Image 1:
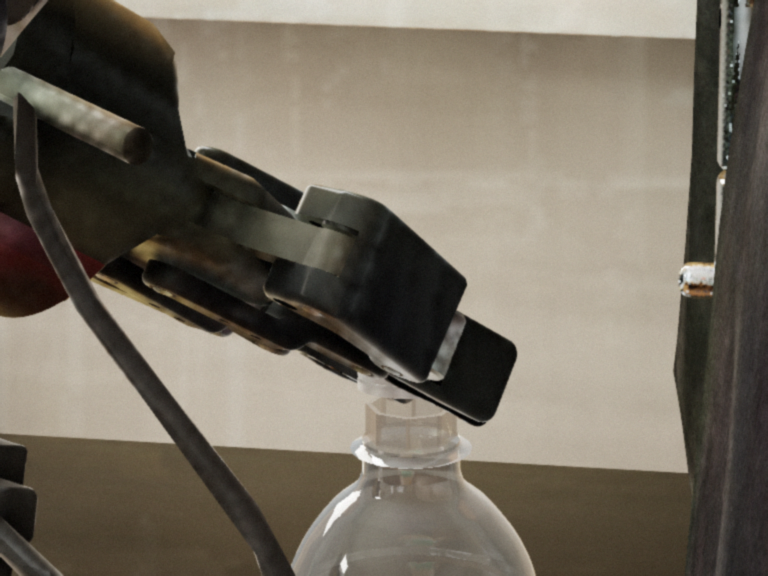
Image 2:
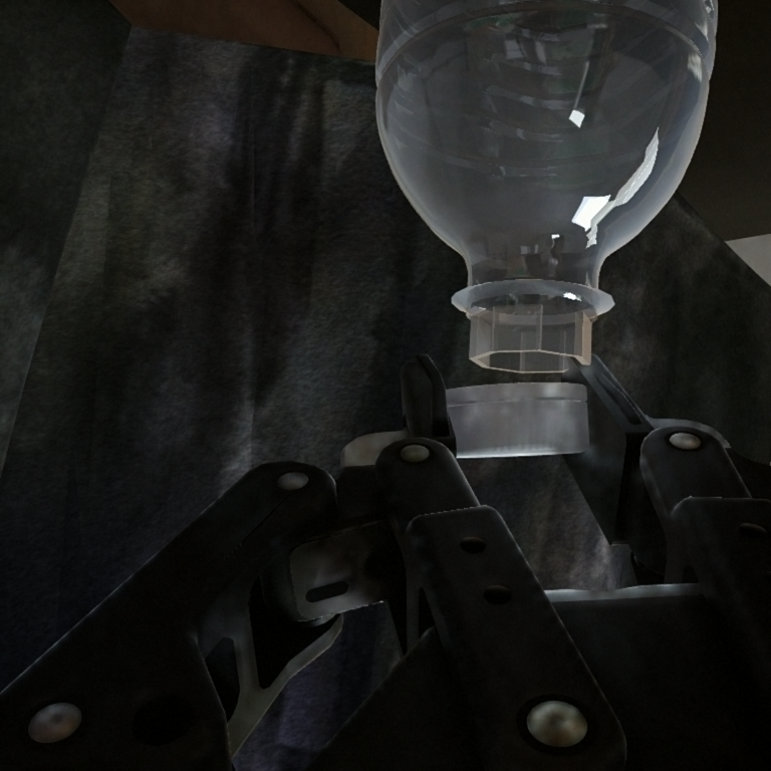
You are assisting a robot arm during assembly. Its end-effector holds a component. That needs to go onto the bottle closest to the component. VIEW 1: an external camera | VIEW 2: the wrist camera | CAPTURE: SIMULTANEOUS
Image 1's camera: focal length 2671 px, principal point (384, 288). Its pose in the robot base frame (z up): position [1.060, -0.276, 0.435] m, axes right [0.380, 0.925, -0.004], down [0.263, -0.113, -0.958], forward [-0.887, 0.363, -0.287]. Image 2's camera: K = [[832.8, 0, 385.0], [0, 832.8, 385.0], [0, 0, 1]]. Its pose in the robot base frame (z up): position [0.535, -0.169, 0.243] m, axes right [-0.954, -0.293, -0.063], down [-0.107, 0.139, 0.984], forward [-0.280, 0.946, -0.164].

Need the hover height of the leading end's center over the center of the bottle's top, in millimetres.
6 mm

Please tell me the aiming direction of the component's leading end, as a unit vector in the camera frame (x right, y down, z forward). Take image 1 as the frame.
[0.02, 0.98, 0.17]

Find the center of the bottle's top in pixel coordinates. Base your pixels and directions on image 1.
(410, 404)

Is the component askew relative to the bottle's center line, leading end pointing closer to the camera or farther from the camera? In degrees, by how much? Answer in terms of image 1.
Closer, 7°

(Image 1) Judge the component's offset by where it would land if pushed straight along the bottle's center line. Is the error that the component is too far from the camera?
No

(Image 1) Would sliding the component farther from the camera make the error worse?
No

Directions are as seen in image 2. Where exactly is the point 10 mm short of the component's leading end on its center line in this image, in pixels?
(511, 443)

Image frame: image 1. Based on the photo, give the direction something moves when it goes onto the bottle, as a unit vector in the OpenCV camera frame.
[0.00, 0.96, 0.29]

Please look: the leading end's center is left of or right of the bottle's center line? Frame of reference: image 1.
Right

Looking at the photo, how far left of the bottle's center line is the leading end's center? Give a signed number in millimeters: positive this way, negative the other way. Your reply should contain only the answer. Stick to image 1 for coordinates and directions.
-1

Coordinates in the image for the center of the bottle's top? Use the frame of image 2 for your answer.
(530, 362)

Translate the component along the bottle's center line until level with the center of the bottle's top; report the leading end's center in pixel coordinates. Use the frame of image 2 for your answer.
(510, 358)

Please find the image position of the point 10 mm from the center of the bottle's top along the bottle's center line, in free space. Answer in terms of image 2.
(528, 413)

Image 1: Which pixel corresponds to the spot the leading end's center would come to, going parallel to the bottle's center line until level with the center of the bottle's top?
(414, 410)

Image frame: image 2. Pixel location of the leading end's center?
(508, 390)

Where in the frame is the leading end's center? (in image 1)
(414, 387)

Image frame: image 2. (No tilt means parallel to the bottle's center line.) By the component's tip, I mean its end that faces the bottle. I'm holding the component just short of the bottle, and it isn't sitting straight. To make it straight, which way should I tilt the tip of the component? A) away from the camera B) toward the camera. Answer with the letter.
A
